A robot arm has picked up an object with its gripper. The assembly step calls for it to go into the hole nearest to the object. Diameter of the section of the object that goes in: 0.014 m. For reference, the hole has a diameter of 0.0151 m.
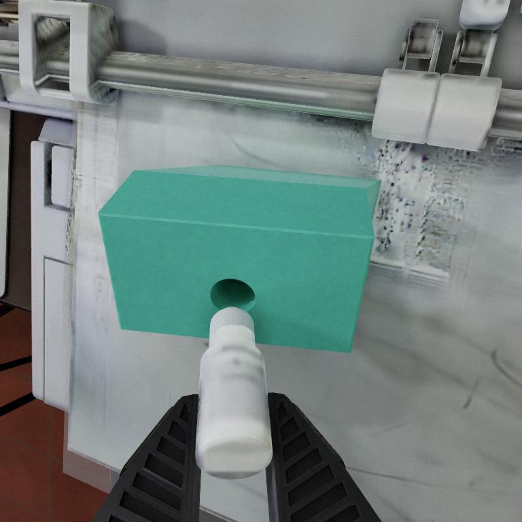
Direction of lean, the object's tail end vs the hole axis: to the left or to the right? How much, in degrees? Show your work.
Leading end at [231, 313]
50 mm back along its center line: [234, 453]
If it were straight, that would be at [197, 450]
The difference has a component of 35.9 px to the right
At about 4.15 px/mm, that's 35.9 / 4.15 = 8.7 mm
Its tail end leans asin(8.7 / 50) = 10° that way, so its leading end points to the left
=> right, 10°

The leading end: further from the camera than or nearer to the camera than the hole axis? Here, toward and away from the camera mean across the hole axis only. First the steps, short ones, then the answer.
Leading end at [231, 313], hole at [232, 297]
Gap along the axis ≈ 3.0 mm
Pushed straight in, it lands at [233, 307]
Its miss has a component of 10.0 px further from the camera
Scale that way ≈ 2.28 px/mm
Offset = 10.0 / 2.28 = 4.4 mm
=> further

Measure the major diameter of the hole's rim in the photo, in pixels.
46 px

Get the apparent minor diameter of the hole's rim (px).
35 px

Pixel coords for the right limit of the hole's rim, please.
[254, 302]

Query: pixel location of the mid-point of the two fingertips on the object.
[233, 418]

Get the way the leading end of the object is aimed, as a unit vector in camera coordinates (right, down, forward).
[-0.06, -0.58, 0.81]
